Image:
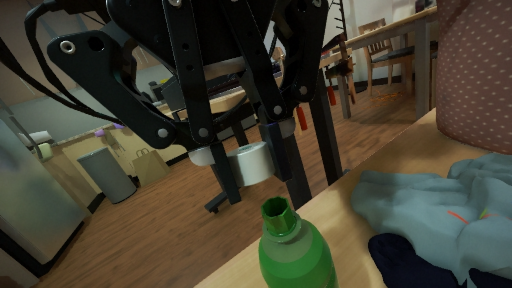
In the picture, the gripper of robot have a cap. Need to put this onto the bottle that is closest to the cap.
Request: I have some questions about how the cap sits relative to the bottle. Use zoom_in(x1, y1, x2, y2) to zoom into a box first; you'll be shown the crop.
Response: zoom_in(210, 120, 360, 270)
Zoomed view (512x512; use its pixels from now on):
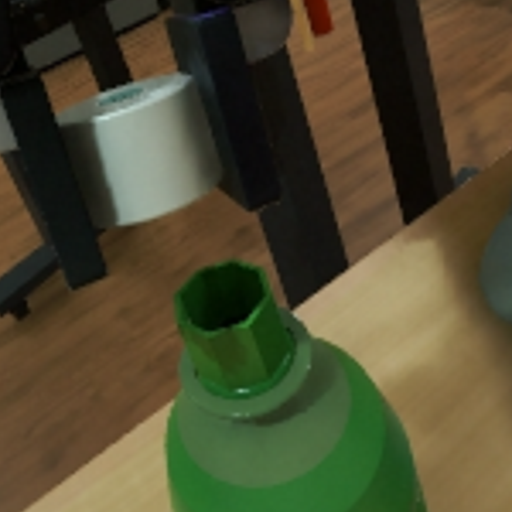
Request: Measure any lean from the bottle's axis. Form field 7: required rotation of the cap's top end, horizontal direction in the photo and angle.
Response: Left, 3°
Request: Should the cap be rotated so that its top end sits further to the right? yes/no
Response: no
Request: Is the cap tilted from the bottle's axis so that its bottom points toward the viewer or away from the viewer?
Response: toward
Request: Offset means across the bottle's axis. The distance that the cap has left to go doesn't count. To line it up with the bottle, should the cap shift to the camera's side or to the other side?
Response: the other side
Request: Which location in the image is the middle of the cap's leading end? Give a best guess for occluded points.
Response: x=152, y=192
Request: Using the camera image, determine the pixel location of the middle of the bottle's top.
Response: x=221, y=295
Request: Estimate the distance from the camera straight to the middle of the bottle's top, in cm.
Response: 14.7 cm
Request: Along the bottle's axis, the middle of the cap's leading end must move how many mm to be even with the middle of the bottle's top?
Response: 37 mm
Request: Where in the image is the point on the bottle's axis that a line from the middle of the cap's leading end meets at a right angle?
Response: x=170, y=165
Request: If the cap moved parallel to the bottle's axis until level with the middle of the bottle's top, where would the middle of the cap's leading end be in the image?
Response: x=207, y=328
